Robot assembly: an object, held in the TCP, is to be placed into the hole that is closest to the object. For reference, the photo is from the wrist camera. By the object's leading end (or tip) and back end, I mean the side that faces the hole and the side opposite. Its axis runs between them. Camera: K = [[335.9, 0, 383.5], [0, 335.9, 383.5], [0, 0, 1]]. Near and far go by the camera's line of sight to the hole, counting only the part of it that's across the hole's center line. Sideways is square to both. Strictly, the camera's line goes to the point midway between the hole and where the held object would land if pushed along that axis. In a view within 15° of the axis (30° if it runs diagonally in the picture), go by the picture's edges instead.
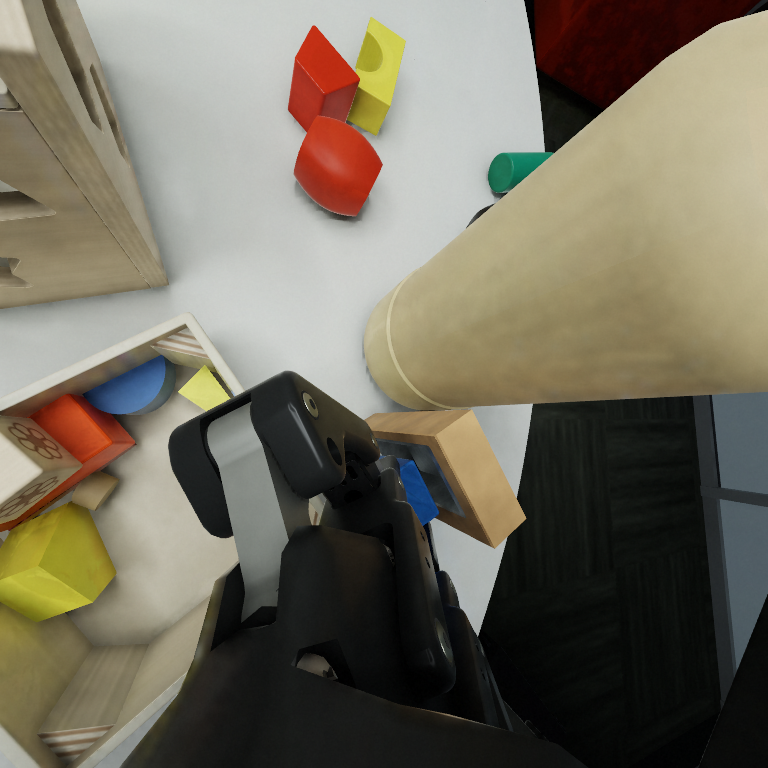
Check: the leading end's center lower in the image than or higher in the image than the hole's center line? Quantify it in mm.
0.0 mm
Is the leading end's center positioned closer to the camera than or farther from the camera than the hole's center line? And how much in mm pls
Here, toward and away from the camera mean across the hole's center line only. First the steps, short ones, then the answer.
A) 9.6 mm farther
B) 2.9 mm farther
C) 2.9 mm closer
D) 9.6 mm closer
Leading end at (399, 478), hole at (410, 470)
Gap along the axis ≈ 4.5 mm
Pushed straight in, it lands at (405, 474)
Its miss has a component of 5.5 px farther from the camera
Scale that way ≈ 0.57 px/mm
Offset = 5.5 / 0.57 = 9.6 mm
So: A
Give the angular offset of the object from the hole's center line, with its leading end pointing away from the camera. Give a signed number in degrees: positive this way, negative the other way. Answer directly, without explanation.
2
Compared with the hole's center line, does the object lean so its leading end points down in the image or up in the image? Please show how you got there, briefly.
Leading end at (399, 478)
10 mm back along its center line: (384, 488)
If it were straight, that would be at (384, 489)
The difference has a component of 0.5 px up in the image
At about 1.94 px/mm, that's 0.5 / 1.94 = 0.3 mm
Its back end leans asin(0.3 / 10) = 2° that way, so its leading end points down in the image
So: down
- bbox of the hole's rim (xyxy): [373, 439, 460, 513]
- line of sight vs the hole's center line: 72 degrees
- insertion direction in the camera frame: [0.80, -0.46, 0.38]
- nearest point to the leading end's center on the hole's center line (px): (403, 475)
